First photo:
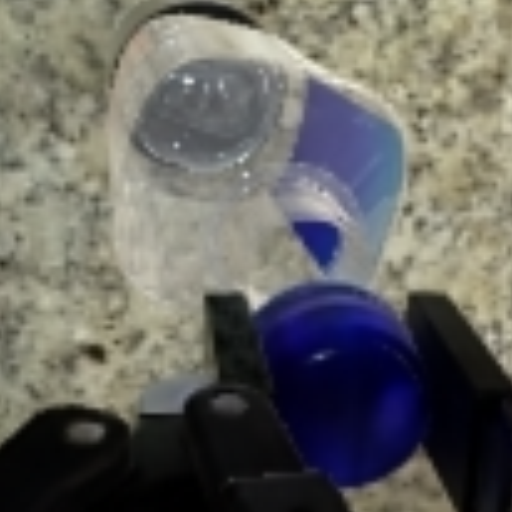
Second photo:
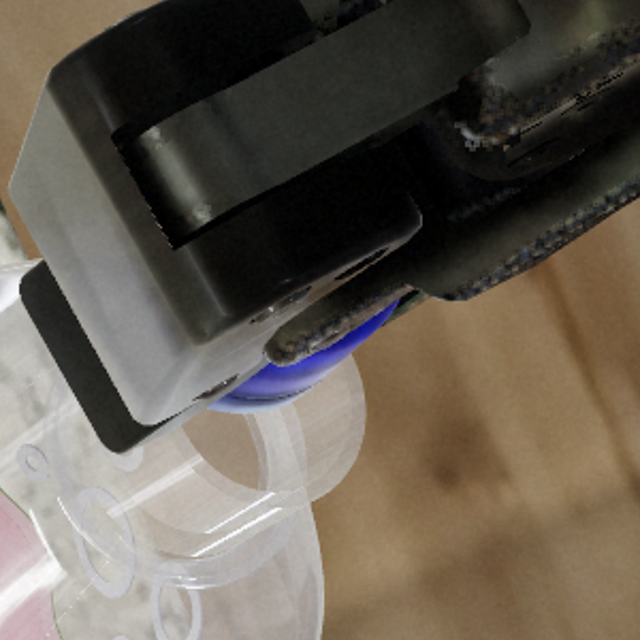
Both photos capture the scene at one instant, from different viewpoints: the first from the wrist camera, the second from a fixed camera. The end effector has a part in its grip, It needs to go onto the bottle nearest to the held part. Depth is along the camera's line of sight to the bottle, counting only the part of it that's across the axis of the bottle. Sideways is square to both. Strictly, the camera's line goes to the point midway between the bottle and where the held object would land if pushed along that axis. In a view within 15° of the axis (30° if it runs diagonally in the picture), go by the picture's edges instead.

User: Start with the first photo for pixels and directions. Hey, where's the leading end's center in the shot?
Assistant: (322, 357)
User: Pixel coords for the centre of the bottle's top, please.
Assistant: (307, 277)
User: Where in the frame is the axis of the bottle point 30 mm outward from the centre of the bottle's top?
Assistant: (350, 350)
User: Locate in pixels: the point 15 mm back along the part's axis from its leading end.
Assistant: (339, 403)
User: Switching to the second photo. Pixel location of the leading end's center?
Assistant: (215, 280)
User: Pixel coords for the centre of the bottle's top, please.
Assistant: (262, 394)
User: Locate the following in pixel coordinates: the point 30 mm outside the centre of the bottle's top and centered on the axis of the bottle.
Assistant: (394, 309)
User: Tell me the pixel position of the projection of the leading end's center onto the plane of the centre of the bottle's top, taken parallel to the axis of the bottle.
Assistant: (191, 297)
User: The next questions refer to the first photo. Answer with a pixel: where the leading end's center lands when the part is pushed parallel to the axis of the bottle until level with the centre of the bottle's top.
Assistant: (314, 343)
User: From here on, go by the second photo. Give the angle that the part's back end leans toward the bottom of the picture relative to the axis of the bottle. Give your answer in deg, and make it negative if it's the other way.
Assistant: -3.6
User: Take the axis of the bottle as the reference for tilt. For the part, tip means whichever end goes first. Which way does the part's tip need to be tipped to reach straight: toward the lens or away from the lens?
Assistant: Away from the lens, by 2.7°.
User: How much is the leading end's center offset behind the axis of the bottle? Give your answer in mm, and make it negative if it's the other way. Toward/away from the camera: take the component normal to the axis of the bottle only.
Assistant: -0.5
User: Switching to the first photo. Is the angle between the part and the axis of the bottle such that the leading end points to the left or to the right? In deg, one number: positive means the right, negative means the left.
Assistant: 3.8
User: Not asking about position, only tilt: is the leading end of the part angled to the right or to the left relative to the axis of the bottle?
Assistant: Right
